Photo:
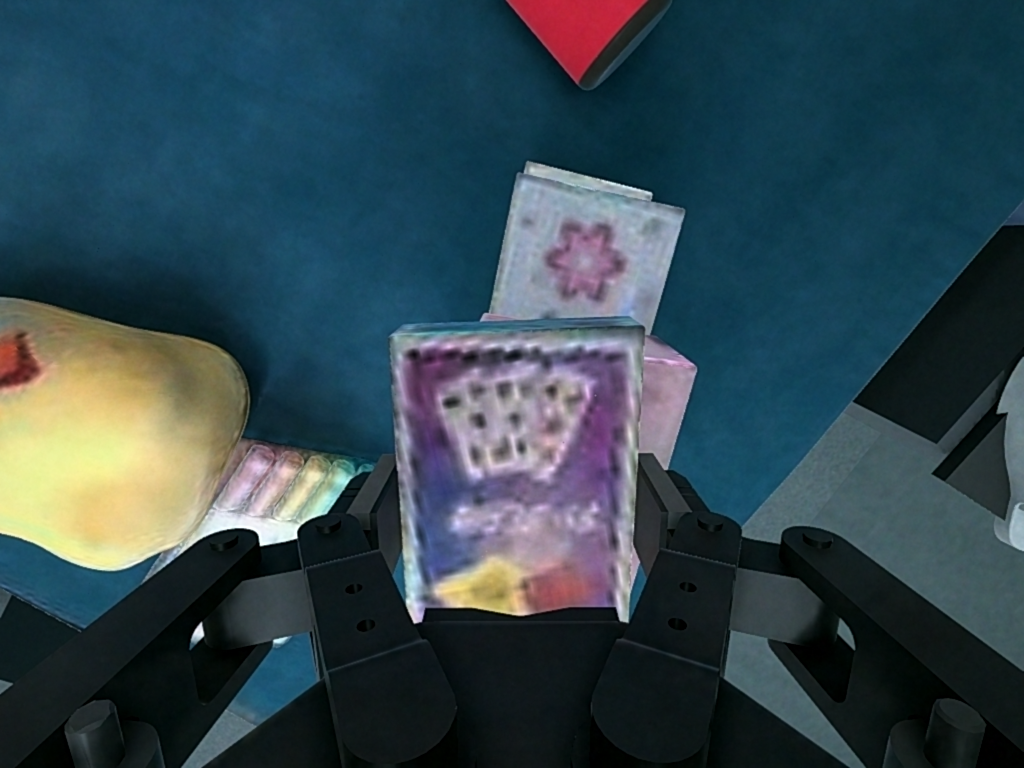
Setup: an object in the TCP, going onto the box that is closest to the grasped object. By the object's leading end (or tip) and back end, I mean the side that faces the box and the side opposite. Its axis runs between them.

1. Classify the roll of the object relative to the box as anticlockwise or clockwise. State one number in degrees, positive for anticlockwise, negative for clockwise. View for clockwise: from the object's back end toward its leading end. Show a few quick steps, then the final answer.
Across its leading end, its midline runs from (410, 478) to (622, 477)
Matched to the box, that would run from (411, 458) to (619, 497)
So it's rolled about 11° anticlockwise
So: 11
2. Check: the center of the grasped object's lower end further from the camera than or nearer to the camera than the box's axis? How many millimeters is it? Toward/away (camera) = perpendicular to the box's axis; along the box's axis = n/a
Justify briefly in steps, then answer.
Leading end at (516, 478), box at (543, 503)
Gap along the axis ≈ 2.9 mm
Pushed straight on, it lands at (516, 474)
Its miss has a component of 30.6 px nearer to the camera
Scale that way ≈ 3.05 px/mm
Offset = 30.6 / 3.05 = 10.0 mm
So: 10.0 mm nearer
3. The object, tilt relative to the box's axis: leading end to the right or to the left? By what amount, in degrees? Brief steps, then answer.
Leading end at (516, 478)
10 mm back along its center line: (516, 493)
If it were straight, that would be at (516, 494)
The difference has a component of 0.6 px to the right
At about 3.65 px/mm, that's 0.6 / 3.65 = 0.2 mm
Its back end leans asin(0.2 / 10) = 1° that way, so its leading end points to the left
So: 1° left
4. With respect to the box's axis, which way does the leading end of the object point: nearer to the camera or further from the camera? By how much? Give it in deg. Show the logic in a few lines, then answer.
Leading end at (516, 478)
10 mm back along its center line: (516, 493)
If it were straight, that would be at (516, 494)
The difference has a component of 0.4 px nearer to the camera
At about 3.33 px/mm, that's 0.4 / 3.33 = 0.1 mm
Its back end leans asin(0.1 / 10) = 1° that way, so its leading end points further from the camera
So: 1° further
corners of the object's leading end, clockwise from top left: (401, 317), (631, 316), (615, 617), (418, 617)
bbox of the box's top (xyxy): [408, 320, 700, 658]
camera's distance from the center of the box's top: 16.7 cm
